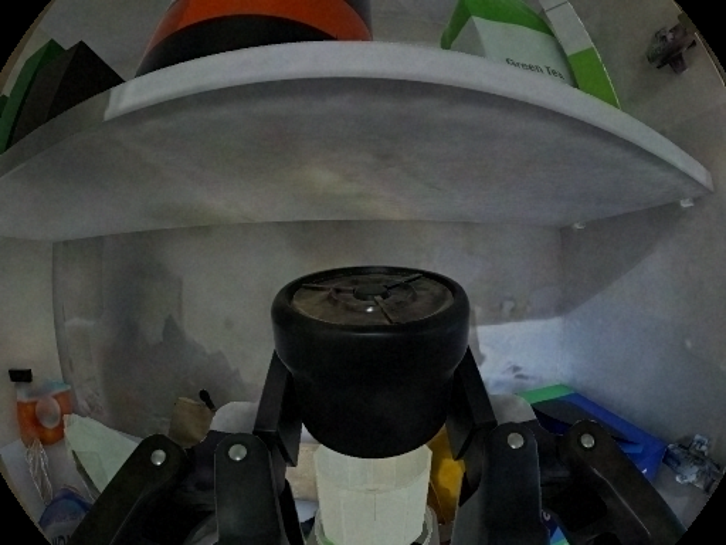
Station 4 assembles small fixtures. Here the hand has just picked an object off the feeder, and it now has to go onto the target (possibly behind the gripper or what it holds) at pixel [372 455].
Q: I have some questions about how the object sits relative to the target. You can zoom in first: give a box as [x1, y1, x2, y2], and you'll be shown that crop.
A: [180, 205, 520, 545]
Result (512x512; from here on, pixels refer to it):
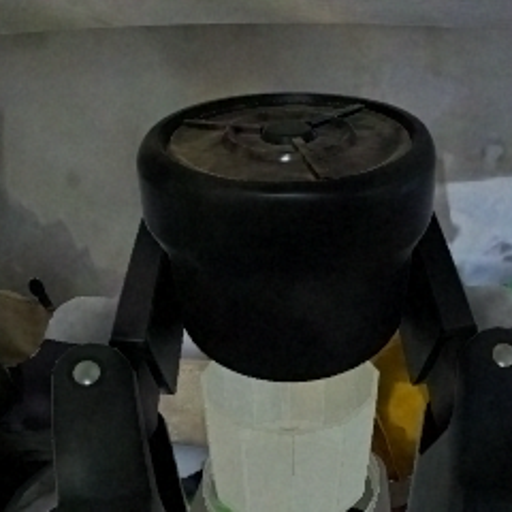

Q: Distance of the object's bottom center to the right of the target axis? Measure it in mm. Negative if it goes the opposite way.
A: 1

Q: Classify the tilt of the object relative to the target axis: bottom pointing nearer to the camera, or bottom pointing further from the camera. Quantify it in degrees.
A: Further, 16°

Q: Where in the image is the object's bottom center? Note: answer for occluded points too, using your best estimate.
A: [292, 298]

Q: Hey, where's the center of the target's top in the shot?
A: [290, 377]

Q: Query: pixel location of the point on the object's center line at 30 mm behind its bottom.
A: [289, 171]

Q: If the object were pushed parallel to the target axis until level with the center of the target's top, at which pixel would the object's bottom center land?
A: [292, 379]

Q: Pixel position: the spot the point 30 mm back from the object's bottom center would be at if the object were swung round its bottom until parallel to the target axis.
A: [291, 159]

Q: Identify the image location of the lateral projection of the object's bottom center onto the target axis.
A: [289, 296]
